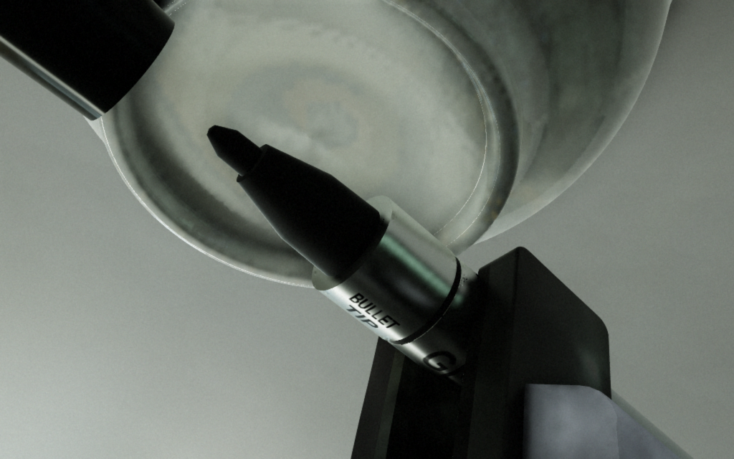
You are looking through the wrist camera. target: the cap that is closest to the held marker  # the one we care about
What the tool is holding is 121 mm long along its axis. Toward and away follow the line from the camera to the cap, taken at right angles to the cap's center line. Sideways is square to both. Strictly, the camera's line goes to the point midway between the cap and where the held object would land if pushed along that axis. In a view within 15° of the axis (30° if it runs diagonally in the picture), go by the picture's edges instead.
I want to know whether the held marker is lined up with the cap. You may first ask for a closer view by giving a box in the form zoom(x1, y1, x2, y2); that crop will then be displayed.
zoom(50, 10, 420, 380)
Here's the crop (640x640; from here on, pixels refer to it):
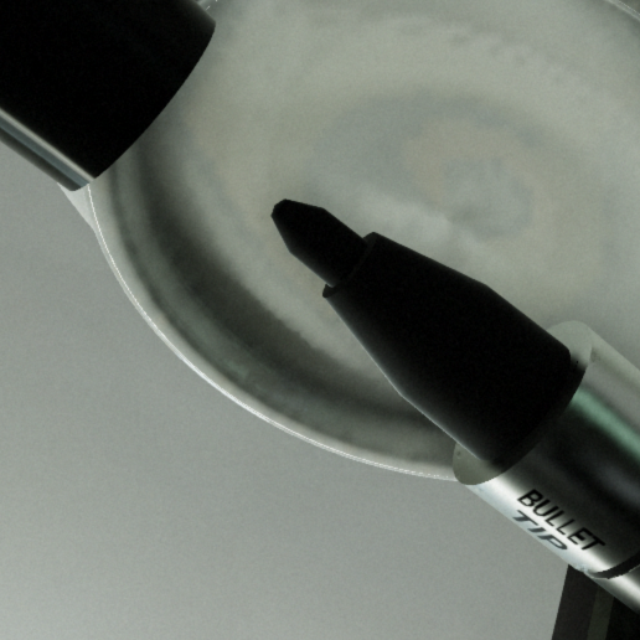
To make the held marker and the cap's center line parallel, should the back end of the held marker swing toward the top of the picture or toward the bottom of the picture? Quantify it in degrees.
1.0° down
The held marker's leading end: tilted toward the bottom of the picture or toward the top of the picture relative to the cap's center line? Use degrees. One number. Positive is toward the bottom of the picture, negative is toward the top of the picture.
1.0
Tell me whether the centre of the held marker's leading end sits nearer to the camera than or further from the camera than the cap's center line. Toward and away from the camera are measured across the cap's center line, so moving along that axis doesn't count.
Nearer
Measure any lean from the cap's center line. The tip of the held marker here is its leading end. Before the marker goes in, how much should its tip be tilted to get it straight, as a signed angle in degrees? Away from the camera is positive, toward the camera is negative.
-6.7°
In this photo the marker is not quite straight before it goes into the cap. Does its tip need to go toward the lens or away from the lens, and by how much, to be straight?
Toward the lens, 6.7°
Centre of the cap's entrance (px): (140, 103)
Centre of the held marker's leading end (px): (274, 204)
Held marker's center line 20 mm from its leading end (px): (484, 372)
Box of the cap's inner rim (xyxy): [76, 29, 205, 179]
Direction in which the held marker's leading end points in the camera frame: [-0.71, -0.58, -0.39]
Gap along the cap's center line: 10.6 mm
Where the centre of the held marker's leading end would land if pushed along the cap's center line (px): (153, 104)
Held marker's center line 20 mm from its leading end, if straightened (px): (471, 368)
